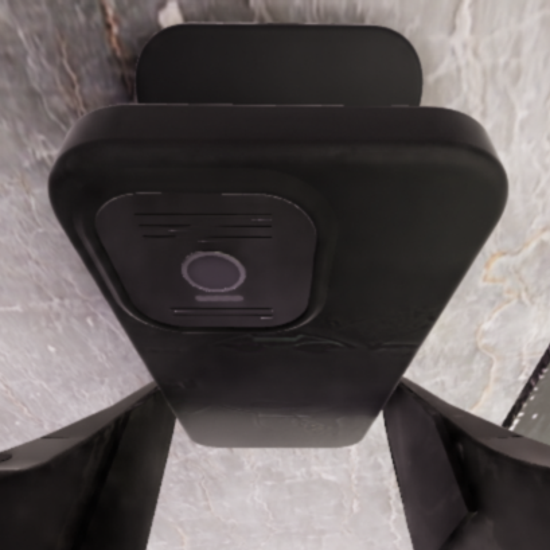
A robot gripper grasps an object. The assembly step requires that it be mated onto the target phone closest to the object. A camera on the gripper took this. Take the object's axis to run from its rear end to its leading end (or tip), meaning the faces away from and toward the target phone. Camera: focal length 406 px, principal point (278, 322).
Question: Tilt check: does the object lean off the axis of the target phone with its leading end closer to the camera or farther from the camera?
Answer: closer

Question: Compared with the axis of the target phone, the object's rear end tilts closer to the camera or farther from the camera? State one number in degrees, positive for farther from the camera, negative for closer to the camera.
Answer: 19

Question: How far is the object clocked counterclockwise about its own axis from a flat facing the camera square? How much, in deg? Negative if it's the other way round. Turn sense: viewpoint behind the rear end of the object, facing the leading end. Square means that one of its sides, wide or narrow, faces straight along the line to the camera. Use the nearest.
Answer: 0

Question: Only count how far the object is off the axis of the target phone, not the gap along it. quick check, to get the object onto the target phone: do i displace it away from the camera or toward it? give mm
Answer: toward the camera, 3 mm
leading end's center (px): (277, 344)
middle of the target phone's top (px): (277, 291)
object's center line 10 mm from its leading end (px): (277, 373)
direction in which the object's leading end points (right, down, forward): [0.00, -0.84, 0.54]
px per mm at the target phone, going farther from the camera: 2.4
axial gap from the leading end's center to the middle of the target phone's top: 25 mm
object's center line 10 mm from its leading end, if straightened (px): (277, 366)
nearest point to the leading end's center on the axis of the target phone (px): (277, 336)
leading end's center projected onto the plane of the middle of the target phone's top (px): (277, 298)
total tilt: 19°
